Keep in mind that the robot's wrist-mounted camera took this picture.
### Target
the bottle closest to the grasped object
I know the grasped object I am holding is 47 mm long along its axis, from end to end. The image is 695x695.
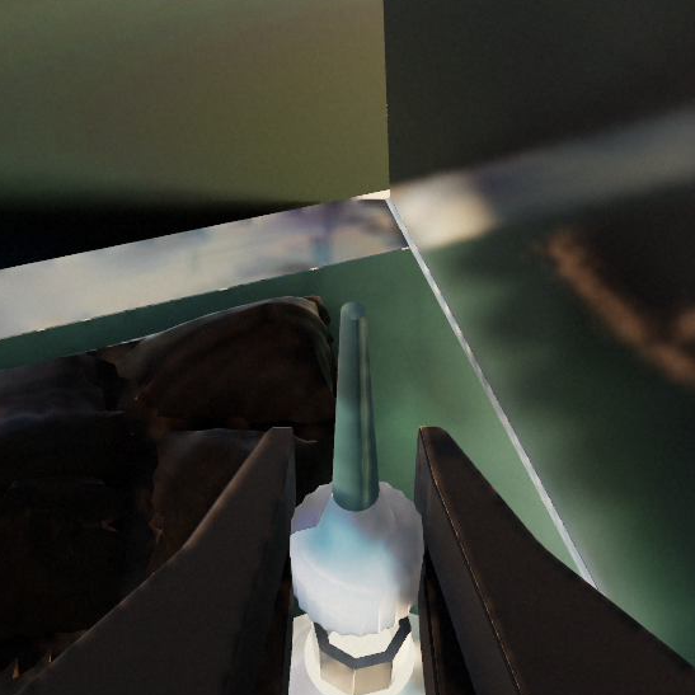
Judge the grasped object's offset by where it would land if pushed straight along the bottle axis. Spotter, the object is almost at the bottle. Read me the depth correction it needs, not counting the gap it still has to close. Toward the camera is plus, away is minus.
+4 mm
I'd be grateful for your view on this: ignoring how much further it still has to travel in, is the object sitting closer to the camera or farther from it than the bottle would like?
farther
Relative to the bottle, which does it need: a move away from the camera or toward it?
toward
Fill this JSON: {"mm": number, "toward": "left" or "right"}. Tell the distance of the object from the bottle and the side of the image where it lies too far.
{"mm": 1, "toward": "left"}
